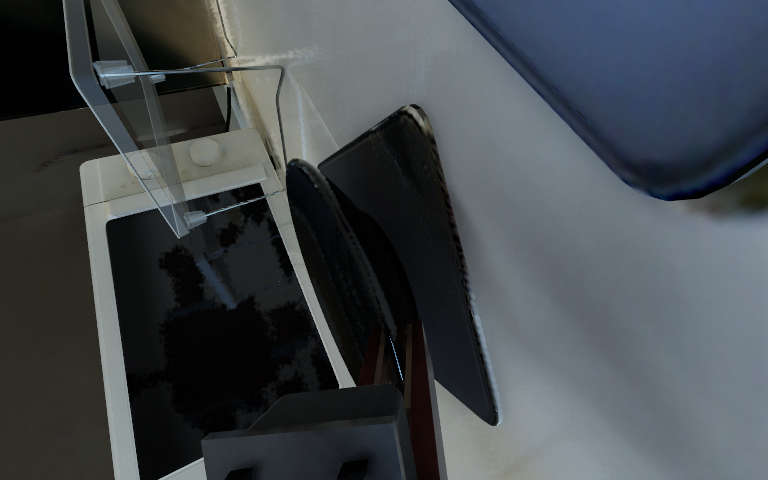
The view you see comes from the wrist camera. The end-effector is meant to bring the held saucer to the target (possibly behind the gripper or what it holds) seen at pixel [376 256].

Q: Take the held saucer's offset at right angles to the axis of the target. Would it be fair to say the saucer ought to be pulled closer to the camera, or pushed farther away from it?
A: pushed
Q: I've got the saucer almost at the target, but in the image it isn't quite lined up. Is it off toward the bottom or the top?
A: bottom
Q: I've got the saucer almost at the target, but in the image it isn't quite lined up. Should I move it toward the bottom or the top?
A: top
